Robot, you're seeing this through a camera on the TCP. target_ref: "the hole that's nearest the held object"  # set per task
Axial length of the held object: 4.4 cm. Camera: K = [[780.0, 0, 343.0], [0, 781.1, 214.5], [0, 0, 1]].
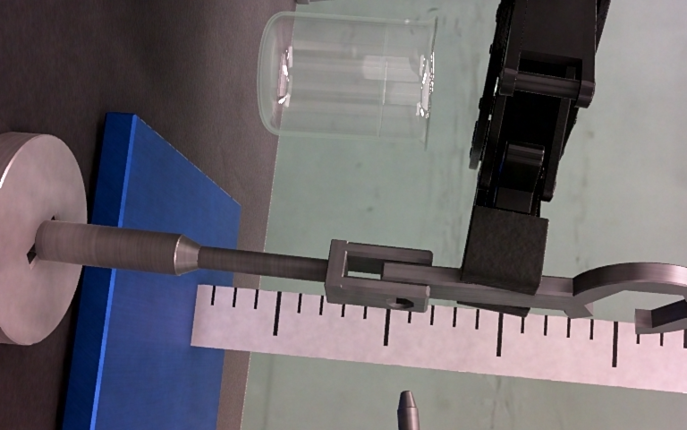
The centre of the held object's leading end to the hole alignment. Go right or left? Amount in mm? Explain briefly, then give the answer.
Leading end at (406, 391), hole at (400, 302)
Gap along the axis ≈ 22.3 mm
Pushed straight in, it lands at (415, 304)
Its miss has a component of 14.9 px right
Scale that way ≈ 4.01 px/mm
Offset = 14.9 / 4.01 = 3.7 mm
Answer: left, 3.7 mm

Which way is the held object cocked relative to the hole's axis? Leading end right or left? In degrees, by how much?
left, 10°
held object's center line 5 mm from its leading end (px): (407, 412)
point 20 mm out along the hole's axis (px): (391, 380)
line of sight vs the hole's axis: 69°
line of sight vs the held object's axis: 76°
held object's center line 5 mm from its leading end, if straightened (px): (404, 412)
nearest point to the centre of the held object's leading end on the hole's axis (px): (390, 390)
